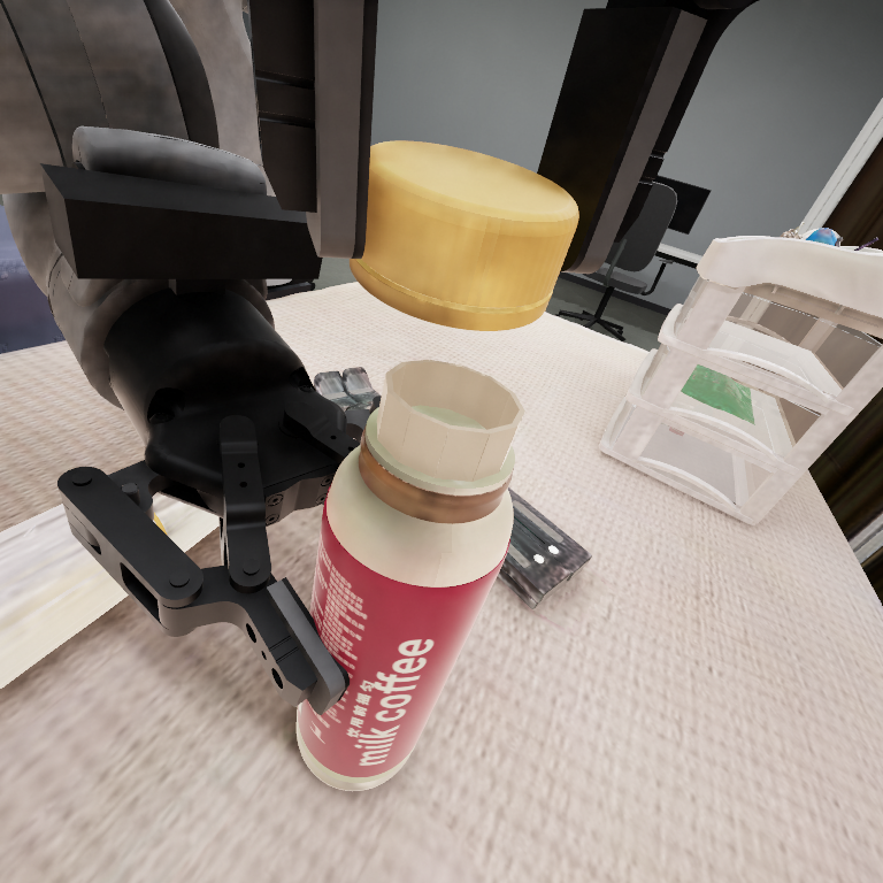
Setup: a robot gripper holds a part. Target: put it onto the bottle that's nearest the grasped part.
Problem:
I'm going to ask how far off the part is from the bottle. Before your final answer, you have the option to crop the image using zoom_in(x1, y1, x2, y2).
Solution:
zoom_in(190, 90, 580, 480)
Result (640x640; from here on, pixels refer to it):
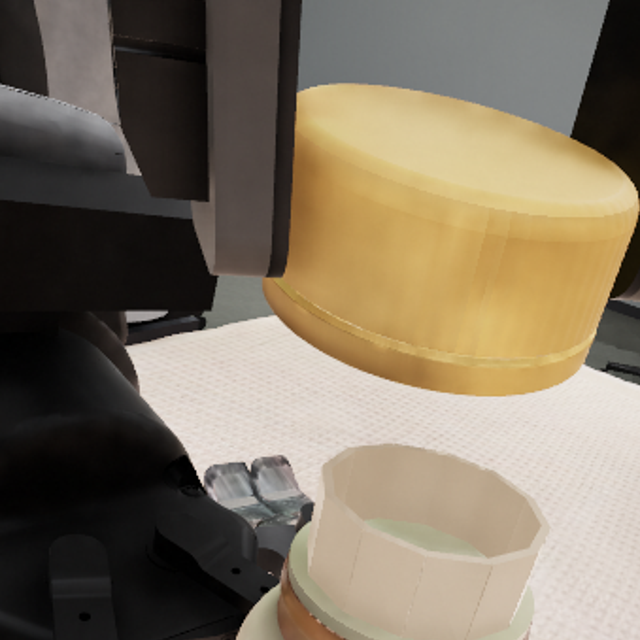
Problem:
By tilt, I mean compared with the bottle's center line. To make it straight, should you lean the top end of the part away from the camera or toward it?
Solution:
away
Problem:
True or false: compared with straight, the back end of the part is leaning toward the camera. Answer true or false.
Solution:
true
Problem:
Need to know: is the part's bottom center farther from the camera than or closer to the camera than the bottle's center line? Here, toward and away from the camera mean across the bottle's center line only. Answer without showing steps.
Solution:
Closer
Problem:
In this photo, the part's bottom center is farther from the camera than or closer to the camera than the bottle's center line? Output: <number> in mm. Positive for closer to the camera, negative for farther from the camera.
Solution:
2.2
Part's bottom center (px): x=428, y=307
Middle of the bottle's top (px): x=438, y=496
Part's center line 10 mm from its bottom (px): x=447, y=221
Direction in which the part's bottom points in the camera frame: [-0.20, 0.69, 0.69]
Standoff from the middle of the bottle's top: 25.3 mm
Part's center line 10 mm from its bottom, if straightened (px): x=451, y=218
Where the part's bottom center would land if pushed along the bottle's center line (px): x=383, y=488
